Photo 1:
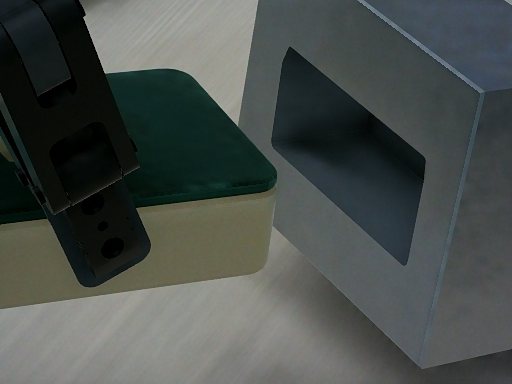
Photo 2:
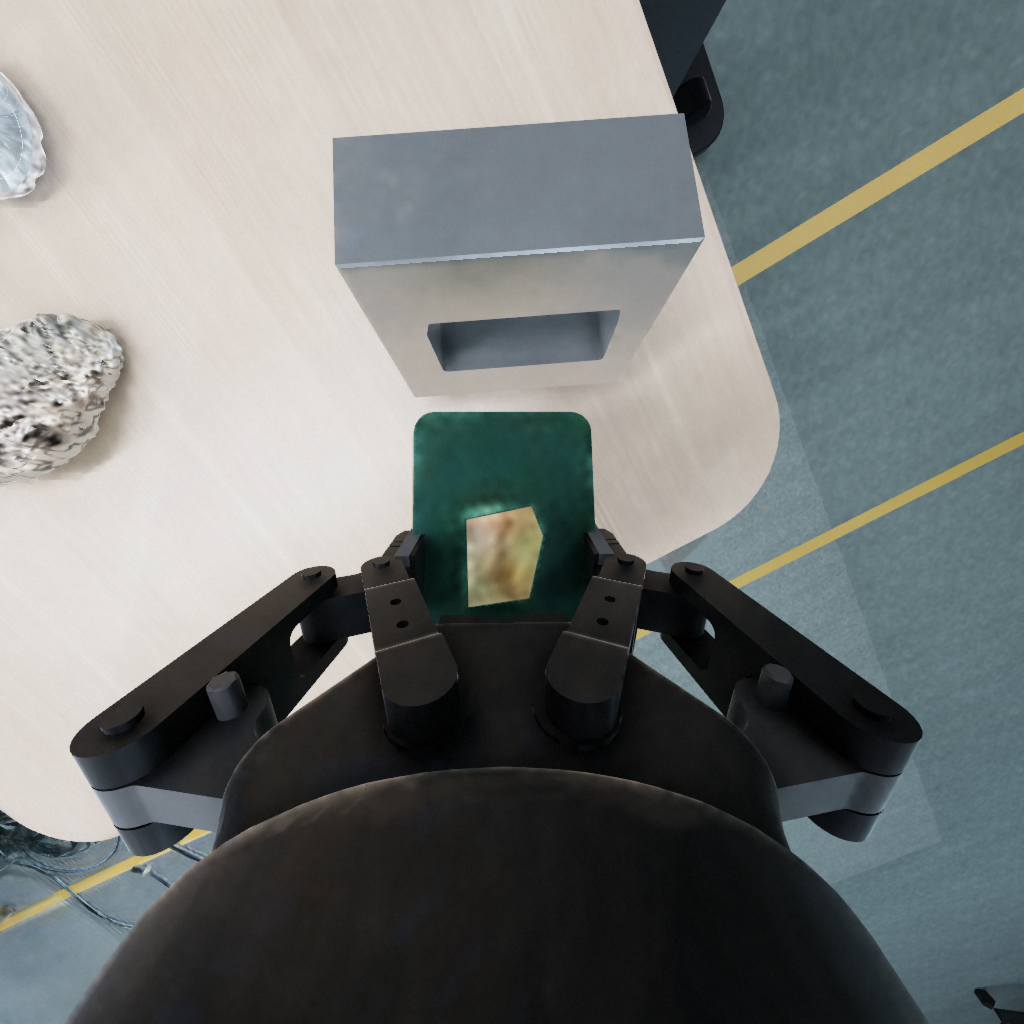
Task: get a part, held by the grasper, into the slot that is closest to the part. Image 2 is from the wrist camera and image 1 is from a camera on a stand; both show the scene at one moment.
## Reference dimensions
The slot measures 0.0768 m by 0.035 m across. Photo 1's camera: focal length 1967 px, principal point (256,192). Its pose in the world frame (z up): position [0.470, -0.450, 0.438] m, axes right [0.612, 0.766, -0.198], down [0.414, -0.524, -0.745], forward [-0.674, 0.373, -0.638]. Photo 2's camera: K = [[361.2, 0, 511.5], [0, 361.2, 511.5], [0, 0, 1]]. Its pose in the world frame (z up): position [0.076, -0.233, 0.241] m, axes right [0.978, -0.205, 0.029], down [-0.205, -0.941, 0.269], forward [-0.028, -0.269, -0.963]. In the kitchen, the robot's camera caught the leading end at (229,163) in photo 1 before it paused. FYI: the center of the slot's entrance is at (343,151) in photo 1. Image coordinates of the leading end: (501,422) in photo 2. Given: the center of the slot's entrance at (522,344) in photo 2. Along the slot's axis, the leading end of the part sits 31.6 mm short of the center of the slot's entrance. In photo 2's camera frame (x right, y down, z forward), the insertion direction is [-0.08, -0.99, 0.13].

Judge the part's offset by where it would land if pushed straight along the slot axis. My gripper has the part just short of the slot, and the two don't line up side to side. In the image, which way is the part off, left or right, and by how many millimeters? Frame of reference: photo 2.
Left, 11.8 mm
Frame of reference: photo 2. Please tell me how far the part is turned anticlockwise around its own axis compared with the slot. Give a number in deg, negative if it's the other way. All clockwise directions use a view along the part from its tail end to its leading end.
-1
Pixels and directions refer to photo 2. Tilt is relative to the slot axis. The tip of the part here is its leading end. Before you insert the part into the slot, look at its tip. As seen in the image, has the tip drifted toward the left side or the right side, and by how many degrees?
The right side, 4 degrees
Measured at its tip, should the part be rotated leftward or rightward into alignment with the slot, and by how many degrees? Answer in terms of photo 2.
Leftward, 4°
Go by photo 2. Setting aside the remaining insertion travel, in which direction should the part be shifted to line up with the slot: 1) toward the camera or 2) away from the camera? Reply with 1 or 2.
1
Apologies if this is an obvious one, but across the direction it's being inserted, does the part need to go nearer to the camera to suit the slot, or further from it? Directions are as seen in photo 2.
nearer
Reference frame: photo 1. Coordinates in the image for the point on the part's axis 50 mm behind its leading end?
(71,181)
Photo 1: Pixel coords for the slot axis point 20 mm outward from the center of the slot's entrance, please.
(286,160)
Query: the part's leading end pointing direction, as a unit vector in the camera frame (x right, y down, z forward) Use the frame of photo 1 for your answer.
[0.88, -0.11, 0.46]
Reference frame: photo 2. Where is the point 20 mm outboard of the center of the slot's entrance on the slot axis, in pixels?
(527,388)
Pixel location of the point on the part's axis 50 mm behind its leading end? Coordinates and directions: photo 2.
(503,538)
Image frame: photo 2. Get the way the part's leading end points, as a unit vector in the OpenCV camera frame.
[-0.02, -0.99, 0.13]
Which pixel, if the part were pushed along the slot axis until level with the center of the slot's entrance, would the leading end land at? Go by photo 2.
(496,353)
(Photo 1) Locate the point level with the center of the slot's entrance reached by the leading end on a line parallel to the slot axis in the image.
(319,150)
